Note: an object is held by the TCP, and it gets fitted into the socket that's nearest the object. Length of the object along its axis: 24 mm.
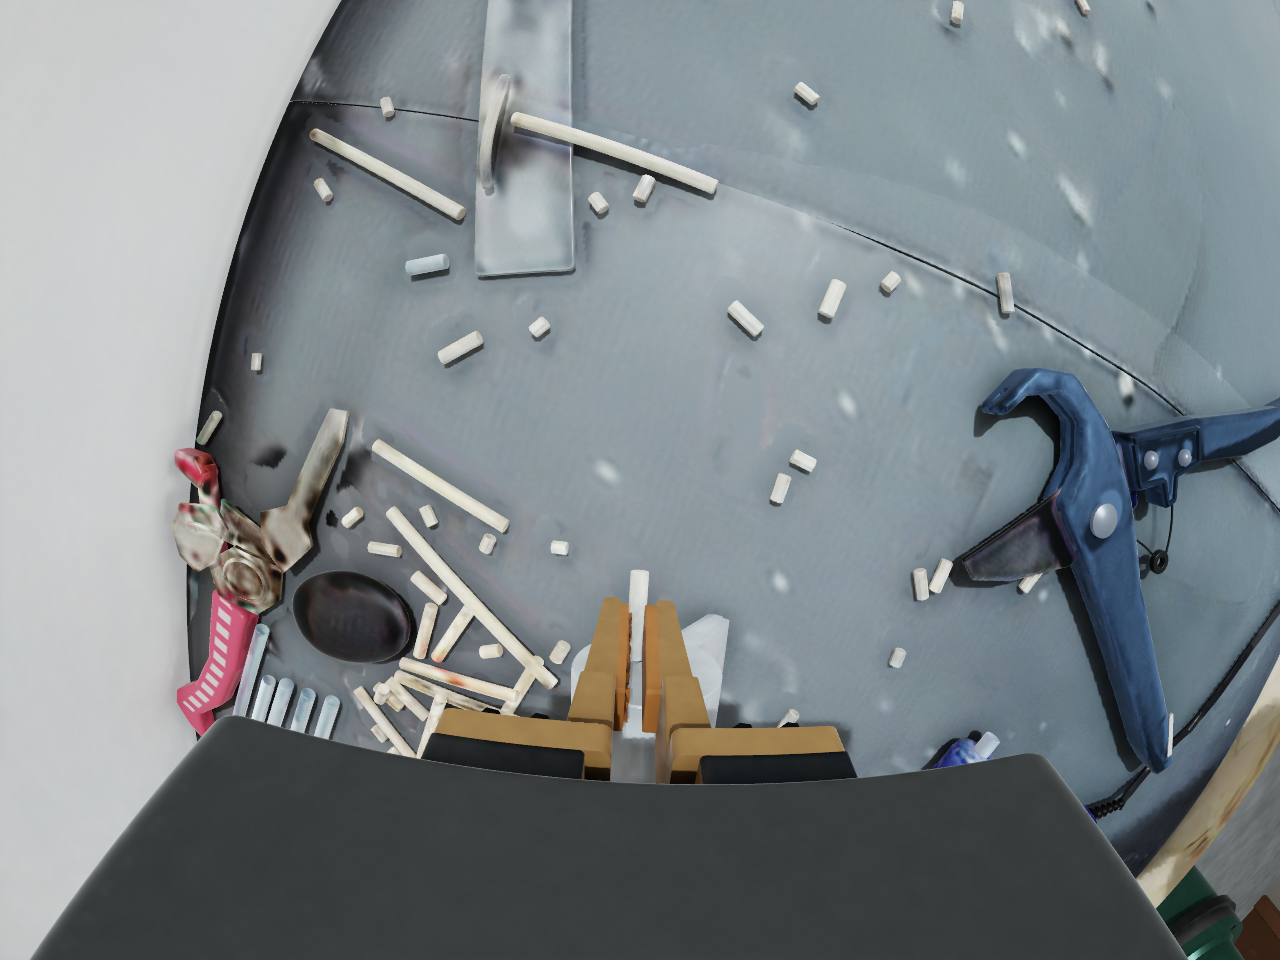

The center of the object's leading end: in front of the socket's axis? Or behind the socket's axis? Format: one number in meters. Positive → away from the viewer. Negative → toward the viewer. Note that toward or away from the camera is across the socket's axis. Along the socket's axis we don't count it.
+0.002
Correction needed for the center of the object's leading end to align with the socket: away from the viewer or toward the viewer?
Toward
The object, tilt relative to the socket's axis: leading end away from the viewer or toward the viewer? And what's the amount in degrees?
11° toward
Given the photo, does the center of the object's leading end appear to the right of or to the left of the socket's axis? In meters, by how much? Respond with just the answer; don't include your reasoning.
0.003 m left
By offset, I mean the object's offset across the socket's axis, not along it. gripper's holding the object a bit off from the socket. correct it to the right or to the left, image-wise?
to the right
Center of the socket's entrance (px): [647, 666]
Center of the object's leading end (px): [634, 658]
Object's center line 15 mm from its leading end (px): [637, 603]
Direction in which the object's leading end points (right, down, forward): [-0.06, 1.00, -0.02]
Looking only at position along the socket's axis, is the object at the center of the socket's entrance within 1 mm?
Yes
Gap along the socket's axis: 0.001 m
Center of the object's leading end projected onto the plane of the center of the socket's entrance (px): [634, 661]
